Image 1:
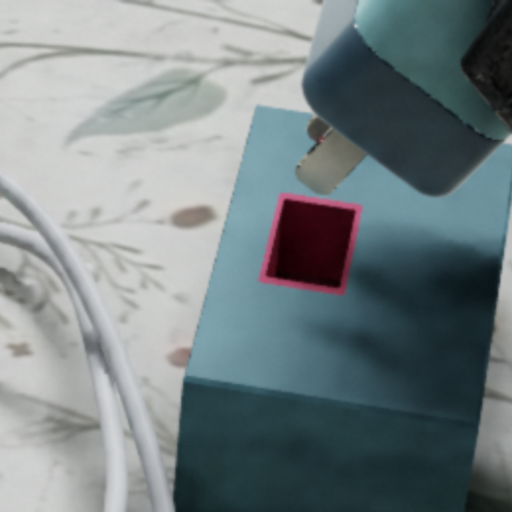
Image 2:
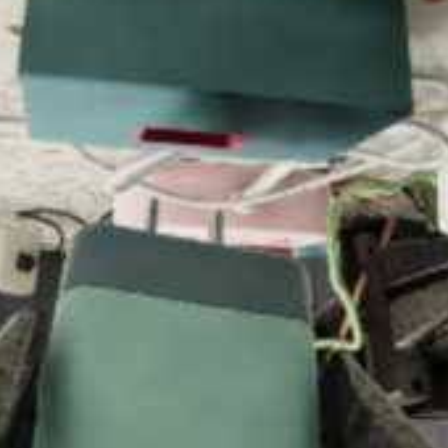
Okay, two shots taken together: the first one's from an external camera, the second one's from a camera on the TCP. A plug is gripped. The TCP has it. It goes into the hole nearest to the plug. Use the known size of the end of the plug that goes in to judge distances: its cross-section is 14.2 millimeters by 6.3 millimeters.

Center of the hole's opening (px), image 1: (311, 242)
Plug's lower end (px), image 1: (312, 163)
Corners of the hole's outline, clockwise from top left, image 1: (284, 198), (356, 210), (339, 288), (265, 276)
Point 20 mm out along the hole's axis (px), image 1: (324, 133)
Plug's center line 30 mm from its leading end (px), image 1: (444, 22)
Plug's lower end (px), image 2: (184, 210)
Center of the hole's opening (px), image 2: (189, 138)
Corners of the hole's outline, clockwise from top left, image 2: (145, 127), (242, 135), (228, 148), (138, 140)
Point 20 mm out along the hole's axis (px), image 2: (185, 239)
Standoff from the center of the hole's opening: 0.0142 m
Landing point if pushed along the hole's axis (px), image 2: (187, 139)
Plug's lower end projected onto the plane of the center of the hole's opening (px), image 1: (304, 240)
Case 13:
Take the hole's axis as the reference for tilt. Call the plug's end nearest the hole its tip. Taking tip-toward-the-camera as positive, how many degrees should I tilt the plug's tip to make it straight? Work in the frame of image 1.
-4.7 degrees
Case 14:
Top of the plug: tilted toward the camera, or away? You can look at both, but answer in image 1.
Away
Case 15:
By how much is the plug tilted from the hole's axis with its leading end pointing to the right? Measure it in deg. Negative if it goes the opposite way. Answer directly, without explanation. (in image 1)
-32.0
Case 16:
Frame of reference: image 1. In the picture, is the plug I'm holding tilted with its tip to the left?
Yes
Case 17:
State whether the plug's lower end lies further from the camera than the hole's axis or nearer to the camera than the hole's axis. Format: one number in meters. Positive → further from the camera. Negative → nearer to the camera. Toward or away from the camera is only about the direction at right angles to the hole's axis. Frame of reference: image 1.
0.0003
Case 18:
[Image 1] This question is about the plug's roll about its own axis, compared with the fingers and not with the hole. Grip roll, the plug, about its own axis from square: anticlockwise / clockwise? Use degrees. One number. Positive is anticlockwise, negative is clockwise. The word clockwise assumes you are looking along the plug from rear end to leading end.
-2.8
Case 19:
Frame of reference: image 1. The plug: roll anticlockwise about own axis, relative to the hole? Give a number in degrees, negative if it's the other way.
-2.1
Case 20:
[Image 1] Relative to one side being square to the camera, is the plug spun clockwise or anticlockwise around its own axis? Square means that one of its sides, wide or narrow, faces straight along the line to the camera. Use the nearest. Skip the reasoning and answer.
Anticlockwise
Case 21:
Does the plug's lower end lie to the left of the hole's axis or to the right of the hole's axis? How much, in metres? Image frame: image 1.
Left, 0.0011 m
